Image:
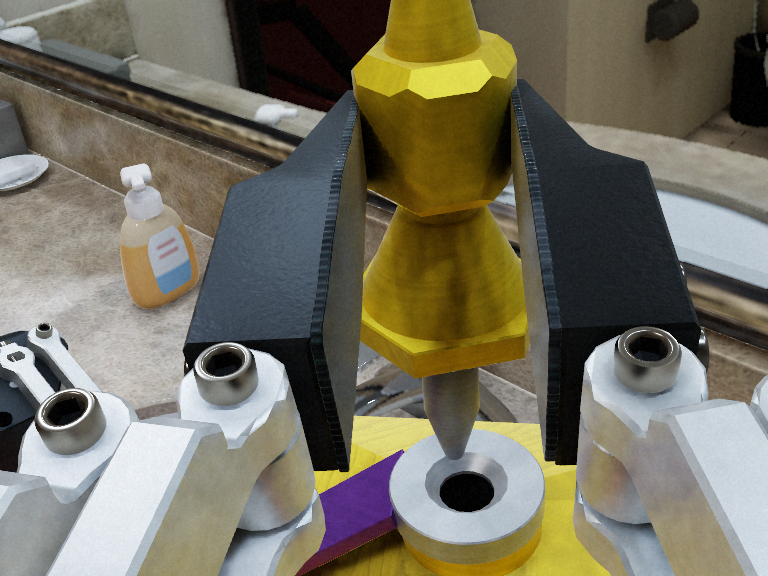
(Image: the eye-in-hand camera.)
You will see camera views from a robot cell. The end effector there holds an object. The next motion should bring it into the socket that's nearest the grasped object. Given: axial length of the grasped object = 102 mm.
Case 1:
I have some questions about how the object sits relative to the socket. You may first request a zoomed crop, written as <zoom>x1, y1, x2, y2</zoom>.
<zoom>370, 360, 580, 570</zoom>
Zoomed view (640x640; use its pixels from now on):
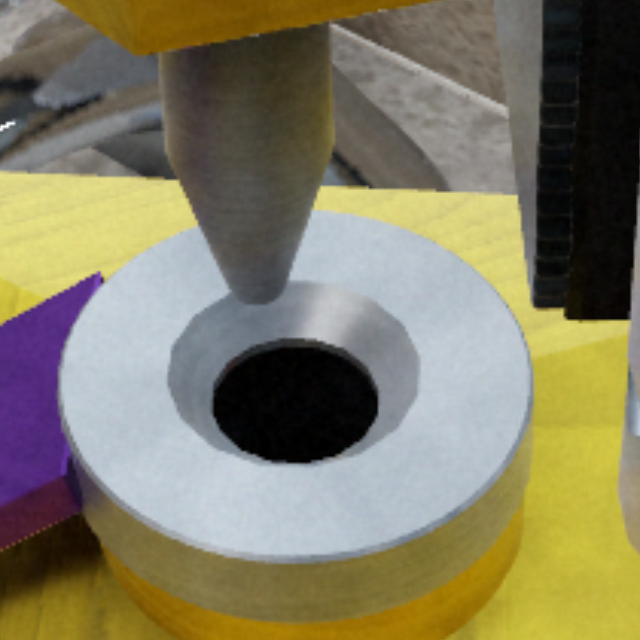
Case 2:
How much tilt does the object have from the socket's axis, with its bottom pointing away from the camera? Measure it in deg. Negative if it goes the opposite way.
1
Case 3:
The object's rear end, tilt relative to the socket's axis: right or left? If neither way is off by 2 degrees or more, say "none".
none
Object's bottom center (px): [256, 283]
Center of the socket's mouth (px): [293, 370]
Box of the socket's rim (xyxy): [178, 288, 409, 459]
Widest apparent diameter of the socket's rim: 232 px
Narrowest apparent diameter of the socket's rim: 171 px
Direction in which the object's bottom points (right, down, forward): [0.08, 0.81, 0.57]
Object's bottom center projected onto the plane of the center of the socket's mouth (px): [262, 369]
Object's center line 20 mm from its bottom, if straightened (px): [240, 32]
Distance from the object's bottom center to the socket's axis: 1.9 mm
